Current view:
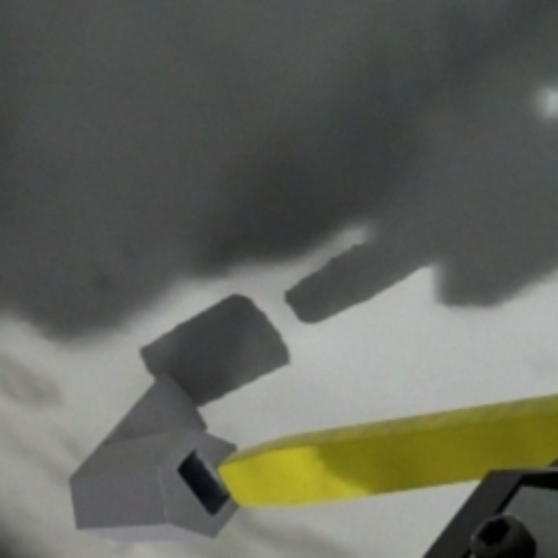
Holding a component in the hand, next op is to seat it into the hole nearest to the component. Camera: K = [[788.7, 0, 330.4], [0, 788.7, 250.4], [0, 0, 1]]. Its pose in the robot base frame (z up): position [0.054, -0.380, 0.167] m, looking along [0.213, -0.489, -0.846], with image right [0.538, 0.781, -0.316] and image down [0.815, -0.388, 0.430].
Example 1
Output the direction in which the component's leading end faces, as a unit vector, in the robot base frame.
[0.02, -0.97, -0.25]

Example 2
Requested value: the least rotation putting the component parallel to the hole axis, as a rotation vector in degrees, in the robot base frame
[0, 0, -1]

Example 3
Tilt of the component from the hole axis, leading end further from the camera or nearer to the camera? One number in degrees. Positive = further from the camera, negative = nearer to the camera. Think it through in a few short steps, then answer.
Leading end at [234, 479]
50 mm back along its center line: [408, 454]
If it were straight, that would be at [411, 458]
The difference has a component of 1.8 px nearer to the camera
At about 3.94 px/mm, that's 1.8 / 3.94 = 0.5 mm
Its tail end leans asin(0.5 / 50) = 1° that way, so its leading end points further from the camera
So: 1

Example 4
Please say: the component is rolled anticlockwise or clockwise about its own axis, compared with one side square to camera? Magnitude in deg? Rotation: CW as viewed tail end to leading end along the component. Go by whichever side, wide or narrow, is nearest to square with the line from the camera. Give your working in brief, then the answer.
Across its leading end, its midline runs from [222, 458] to [246, 499]
Square to the camera, that would run from [231, 454] to [236, 504]
So it's rolled about 29° anticlockwise
So: anticlockwise, 29 deg

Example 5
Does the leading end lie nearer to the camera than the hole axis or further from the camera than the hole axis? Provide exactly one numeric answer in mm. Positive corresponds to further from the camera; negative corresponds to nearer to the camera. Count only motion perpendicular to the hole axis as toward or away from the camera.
0.1

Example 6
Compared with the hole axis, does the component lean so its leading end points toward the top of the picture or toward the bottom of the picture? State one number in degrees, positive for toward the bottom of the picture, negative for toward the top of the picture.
1

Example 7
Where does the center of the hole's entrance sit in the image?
[204, 482]

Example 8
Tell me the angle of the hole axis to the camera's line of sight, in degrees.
34 deg

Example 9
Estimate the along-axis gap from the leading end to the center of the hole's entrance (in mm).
11.1 mm

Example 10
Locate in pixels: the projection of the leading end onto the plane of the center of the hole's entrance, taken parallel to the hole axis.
[204, 482]

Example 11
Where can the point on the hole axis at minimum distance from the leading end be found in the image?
[234, 478]
